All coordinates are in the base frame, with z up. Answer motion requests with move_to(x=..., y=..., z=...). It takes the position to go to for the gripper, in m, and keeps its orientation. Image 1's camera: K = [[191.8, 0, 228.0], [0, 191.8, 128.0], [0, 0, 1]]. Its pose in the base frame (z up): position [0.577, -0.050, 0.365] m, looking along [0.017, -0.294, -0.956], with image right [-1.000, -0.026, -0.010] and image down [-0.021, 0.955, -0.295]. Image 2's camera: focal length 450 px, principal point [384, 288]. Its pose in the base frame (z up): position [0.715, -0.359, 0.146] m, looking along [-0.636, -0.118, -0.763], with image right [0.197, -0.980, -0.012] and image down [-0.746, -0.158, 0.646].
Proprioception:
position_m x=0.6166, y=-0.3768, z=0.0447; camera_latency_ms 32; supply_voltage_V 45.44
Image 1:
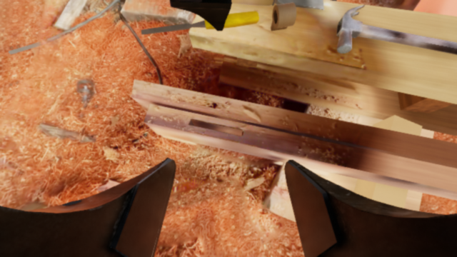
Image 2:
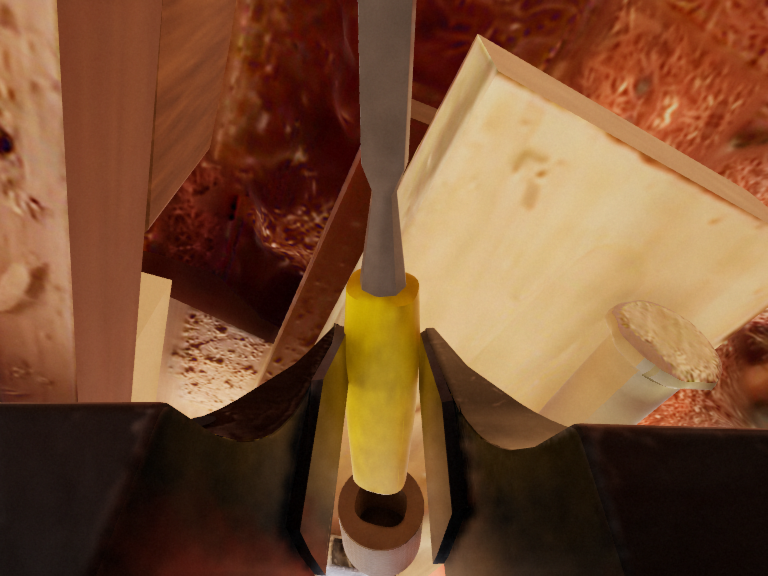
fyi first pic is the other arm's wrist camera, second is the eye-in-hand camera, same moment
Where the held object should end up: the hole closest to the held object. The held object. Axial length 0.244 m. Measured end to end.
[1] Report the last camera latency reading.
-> 32 ms
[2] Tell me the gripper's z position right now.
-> 0.0447 m
